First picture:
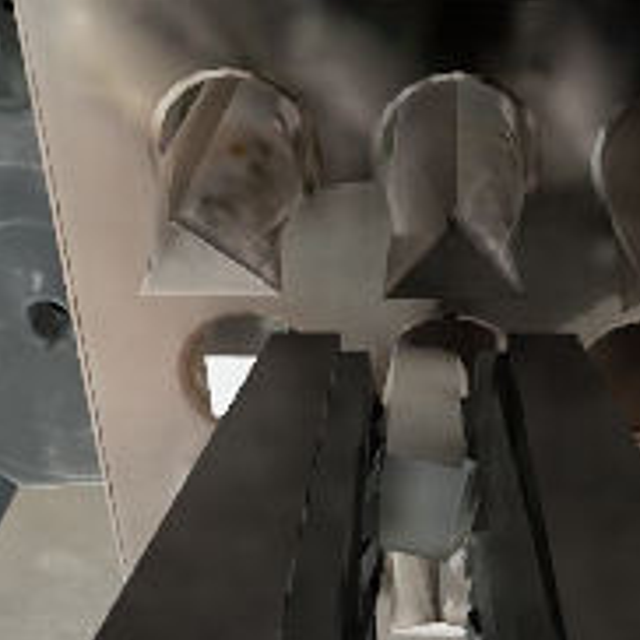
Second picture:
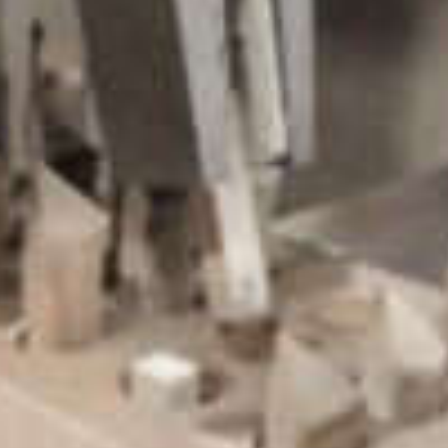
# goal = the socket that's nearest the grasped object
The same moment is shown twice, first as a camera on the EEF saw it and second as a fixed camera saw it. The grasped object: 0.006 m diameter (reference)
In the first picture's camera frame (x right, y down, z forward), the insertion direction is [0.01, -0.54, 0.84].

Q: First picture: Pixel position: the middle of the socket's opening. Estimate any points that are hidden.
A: (448, 380)
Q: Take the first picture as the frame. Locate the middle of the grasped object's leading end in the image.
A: (424, 380)
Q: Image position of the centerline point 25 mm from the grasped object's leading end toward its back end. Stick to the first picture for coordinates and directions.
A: (423, 499)
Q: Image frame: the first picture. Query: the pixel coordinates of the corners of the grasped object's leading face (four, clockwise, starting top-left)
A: (396, 338), (467, 354), (450, 421), (380, 406)
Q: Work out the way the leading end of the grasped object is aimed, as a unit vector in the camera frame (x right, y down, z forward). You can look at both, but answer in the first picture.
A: [-0.02, -0.27, 0.96]
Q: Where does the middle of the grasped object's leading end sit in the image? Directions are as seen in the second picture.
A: (244, 315)
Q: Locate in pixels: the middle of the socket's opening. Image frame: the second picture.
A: (267, 342)
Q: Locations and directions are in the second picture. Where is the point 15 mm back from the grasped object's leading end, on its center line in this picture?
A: (222, 195)
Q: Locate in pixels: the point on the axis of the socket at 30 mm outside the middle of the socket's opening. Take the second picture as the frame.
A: (279, 100)
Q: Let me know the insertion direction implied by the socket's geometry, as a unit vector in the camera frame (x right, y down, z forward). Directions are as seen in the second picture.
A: [-0.03, 0.87, 0.49]
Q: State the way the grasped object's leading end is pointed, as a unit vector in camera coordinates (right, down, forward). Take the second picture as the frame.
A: [0.18, 0.94, 0.28]
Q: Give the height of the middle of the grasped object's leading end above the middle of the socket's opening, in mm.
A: 3.6 mm
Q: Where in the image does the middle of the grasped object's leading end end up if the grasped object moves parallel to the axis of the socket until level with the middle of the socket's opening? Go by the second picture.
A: (243, 341)
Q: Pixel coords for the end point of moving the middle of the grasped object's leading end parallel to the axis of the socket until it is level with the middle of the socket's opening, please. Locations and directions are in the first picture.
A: (424, 357)
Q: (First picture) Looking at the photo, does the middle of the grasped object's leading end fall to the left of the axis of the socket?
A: yes
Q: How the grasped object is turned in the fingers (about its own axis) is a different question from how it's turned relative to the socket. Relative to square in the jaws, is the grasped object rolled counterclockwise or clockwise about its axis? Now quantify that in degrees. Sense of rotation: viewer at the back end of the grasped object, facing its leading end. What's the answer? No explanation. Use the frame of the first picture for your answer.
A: clockwise, 13°
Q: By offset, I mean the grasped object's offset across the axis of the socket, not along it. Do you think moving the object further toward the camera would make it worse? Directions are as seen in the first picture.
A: Yes
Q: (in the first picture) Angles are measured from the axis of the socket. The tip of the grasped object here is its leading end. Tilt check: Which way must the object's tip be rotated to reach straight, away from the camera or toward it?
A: The tip must be rotated 17° toward the camera.
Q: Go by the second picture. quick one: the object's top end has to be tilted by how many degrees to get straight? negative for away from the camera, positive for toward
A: +12°
